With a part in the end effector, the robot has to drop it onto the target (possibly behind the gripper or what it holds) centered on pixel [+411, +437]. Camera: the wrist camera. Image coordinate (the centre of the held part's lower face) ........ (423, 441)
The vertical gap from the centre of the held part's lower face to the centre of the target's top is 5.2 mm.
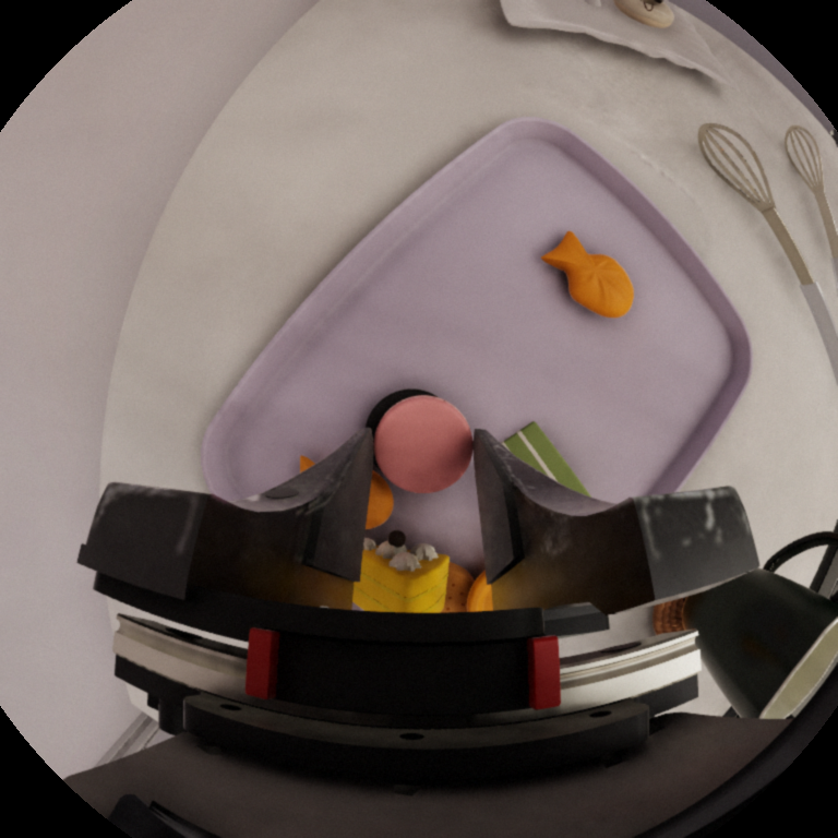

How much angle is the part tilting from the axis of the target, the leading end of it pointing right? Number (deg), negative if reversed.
-1
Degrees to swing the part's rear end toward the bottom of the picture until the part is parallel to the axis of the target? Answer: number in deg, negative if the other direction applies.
-6
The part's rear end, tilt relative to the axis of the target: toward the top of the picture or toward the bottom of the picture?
down
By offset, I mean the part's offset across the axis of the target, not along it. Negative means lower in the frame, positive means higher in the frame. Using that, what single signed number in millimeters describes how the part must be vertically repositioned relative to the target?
+1 mm
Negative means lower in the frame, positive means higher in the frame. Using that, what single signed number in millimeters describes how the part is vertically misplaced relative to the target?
-1 mm
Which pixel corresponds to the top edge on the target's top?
(411, 389)
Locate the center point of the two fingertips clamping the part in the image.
(422, 425)
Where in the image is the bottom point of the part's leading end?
(423, 485)
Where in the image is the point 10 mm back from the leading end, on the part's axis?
(423, 447)
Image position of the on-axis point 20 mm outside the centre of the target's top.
(408, 444)
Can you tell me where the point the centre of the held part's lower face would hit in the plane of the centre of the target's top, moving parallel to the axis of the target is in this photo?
(424, 440)
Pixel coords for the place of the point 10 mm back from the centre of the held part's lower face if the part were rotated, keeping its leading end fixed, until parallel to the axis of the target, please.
(423, 445)
